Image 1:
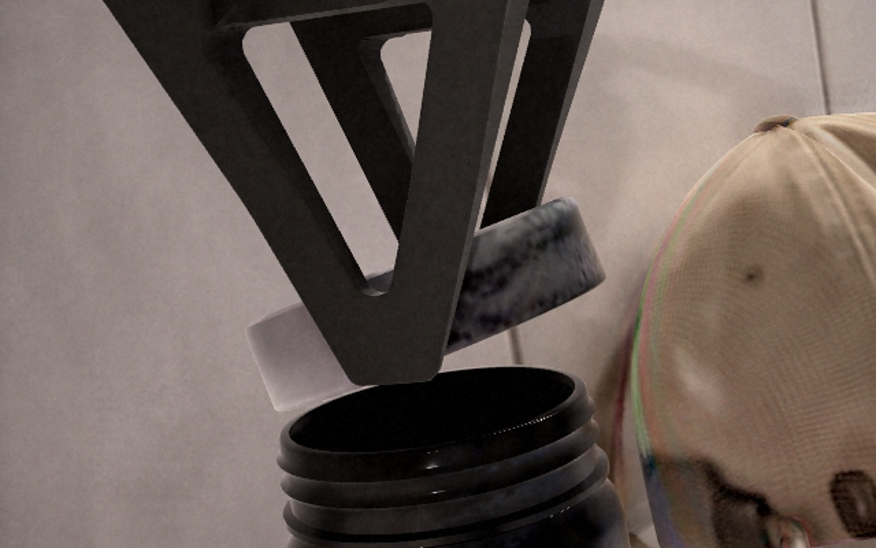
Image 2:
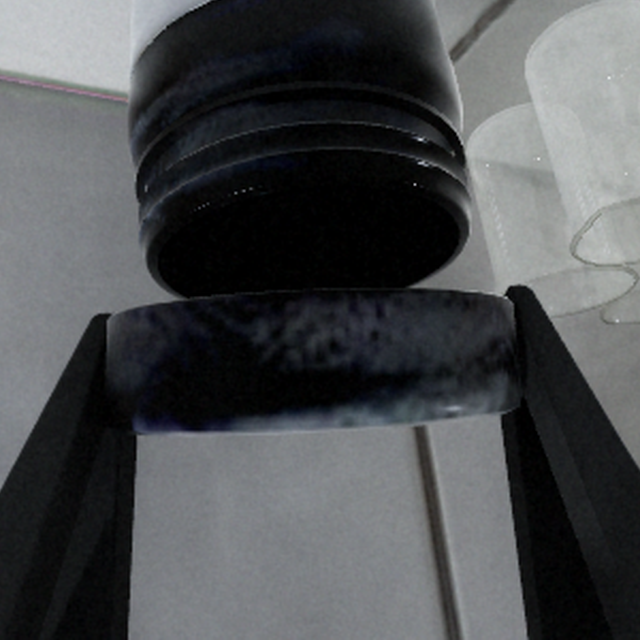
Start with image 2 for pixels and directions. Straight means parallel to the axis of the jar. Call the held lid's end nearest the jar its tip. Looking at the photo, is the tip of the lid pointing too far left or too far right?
It's pointing too far right.

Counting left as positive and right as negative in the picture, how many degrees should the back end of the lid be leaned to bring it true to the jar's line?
-4.2°

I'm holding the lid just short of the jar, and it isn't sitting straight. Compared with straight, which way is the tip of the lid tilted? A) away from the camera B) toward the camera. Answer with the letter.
B

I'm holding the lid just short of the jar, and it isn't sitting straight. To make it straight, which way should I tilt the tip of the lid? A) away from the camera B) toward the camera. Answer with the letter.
A

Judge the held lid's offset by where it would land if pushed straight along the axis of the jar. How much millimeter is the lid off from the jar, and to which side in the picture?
0.7 mm to the left

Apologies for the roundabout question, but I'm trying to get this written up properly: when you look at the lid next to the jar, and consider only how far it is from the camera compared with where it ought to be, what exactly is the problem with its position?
It's too close to the camera

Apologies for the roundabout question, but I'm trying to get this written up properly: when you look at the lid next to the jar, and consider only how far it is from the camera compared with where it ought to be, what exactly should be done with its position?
Move it farther from the camera
